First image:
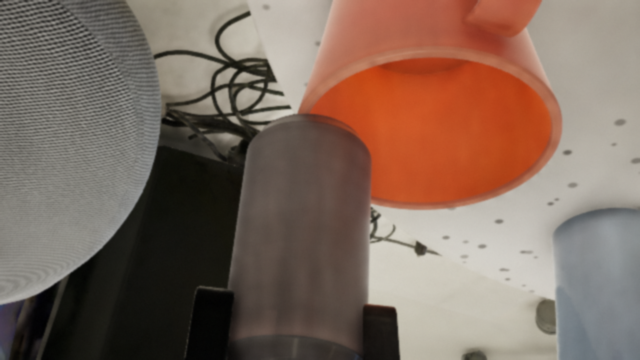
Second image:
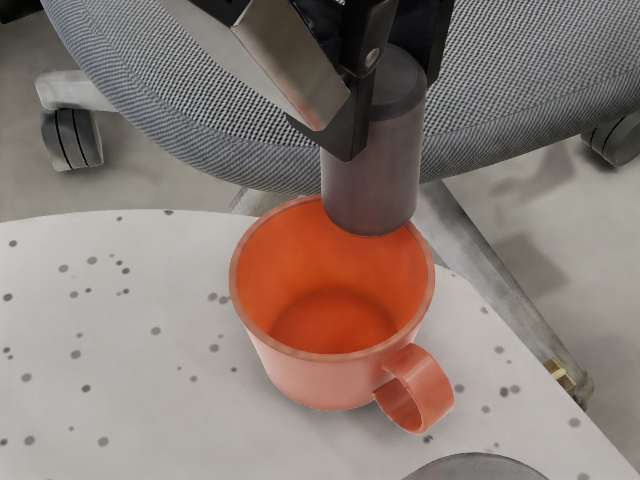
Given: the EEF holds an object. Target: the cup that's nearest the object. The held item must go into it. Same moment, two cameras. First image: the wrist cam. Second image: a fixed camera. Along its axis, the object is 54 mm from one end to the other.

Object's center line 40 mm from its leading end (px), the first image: [296, 311]
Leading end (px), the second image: [369, 206]
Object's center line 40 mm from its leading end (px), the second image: [371, 110]
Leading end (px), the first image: [310, 146]
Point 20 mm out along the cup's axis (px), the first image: [427, 221]
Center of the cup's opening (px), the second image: [331, 271]

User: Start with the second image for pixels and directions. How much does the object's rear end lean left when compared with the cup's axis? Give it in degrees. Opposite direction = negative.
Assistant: 0
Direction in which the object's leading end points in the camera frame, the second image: [0.02, 0.61, 0.79]

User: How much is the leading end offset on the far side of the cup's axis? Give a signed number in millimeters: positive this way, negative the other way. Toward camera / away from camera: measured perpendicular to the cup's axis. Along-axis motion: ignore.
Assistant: 23.2

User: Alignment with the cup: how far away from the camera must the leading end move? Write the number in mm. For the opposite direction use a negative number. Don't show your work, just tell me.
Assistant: -23.2
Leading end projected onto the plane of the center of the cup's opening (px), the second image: [369, 207]
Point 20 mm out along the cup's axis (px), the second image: [330, 227]
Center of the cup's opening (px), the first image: [425, 142]
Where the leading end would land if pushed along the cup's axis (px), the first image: [310, 145]

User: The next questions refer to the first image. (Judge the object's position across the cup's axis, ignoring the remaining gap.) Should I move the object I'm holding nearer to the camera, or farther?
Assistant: I should move it nearer.

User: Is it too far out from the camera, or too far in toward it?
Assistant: Too far out from the camera, 2.0 mm.

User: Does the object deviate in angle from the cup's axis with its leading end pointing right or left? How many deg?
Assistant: 0 degrees
